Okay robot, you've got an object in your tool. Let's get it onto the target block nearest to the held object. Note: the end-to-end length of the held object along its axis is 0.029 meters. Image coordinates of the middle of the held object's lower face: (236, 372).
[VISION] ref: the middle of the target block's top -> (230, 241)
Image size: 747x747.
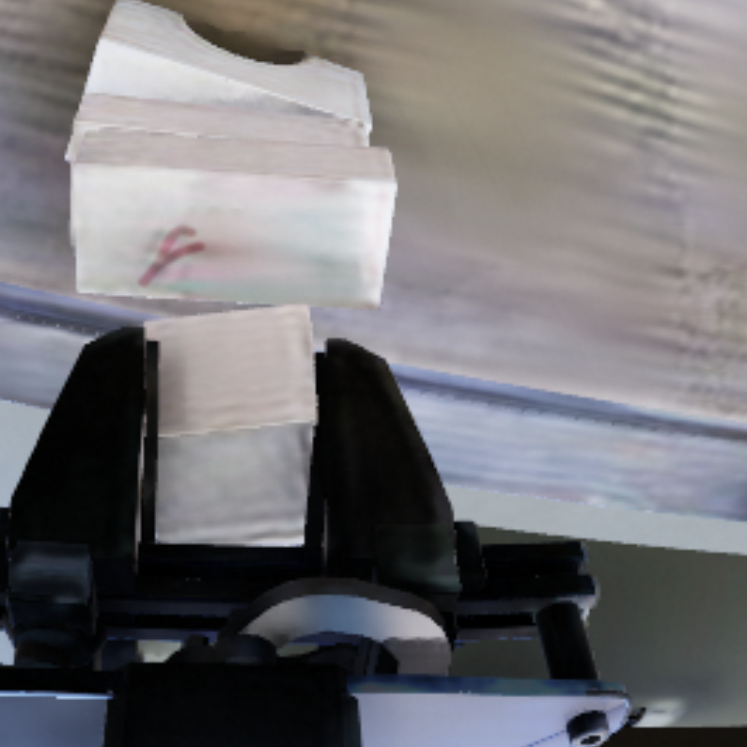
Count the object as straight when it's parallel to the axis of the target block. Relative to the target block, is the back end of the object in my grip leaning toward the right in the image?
Yes
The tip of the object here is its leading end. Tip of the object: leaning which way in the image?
Left
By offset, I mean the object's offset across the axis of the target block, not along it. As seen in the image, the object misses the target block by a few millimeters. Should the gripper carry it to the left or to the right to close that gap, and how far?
To the left, 2.4 mm
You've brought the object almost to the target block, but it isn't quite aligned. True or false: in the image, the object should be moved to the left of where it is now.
True
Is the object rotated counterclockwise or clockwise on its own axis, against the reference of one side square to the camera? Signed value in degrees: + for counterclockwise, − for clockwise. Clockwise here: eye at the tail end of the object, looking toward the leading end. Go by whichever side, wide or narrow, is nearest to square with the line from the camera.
9
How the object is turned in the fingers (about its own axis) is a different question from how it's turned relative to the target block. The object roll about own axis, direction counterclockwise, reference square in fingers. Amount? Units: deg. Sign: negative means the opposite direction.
11
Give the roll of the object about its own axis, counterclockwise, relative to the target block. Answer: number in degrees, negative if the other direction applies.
11
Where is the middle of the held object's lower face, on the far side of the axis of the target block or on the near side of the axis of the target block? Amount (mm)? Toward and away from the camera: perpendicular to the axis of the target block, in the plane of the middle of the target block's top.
Far side, 13.0 mm
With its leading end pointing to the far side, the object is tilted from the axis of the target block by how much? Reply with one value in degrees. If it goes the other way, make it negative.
-1
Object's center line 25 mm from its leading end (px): (235, 475)
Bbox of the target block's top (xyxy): [71, 164, 398, 312]
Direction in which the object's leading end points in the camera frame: [-0.01, -0.51, 0.86]
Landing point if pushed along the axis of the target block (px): (239, 298)
